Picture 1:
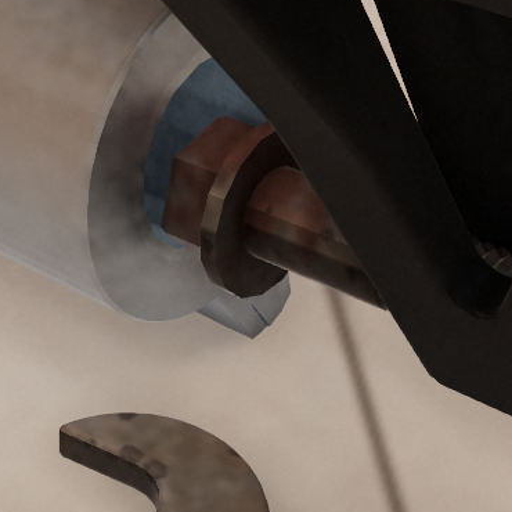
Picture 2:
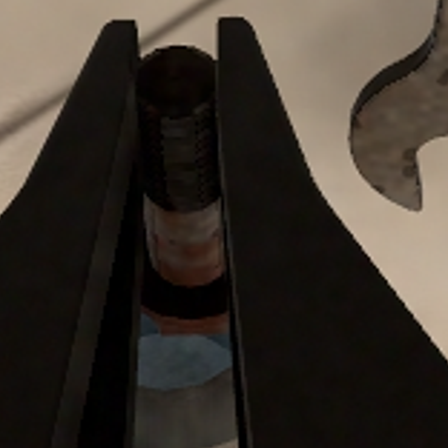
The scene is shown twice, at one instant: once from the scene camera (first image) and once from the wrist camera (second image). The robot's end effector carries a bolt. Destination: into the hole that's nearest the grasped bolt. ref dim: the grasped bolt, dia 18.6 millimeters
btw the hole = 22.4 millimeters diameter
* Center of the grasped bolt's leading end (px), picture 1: [204, 185]
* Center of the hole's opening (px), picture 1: [213, 149]
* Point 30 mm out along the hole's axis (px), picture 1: [450, 247]
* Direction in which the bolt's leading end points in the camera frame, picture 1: [-0.78, -0.28, 0.56]
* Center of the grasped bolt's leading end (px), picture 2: [193, 289]
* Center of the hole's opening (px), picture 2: [165, 308]
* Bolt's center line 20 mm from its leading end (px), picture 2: [186, 201]
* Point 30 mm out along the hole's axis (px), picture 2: [155, 168]
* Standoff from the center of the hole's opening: 1.3 mm
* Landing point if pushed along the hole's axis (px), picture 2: [193, 295]
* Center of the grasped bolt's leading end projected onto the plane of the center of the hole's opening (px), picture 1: [194, 181]
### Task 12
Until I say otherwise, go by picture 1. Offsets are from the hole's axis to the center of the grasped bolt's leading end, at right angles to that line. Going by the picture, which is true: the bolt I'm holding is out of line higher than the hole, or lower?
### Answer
lower
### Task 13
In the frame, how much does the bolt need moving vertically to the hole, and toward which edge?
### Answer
3.9 mm, toward the top edge
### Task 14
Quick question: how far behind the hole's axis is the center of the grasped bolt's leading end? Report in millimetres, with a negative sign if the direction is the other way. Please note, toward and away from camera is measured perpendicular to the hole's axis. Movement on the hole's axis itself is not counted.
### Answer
-0.9
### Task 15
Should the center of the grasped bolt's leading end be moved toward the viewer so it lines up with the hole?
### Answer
No
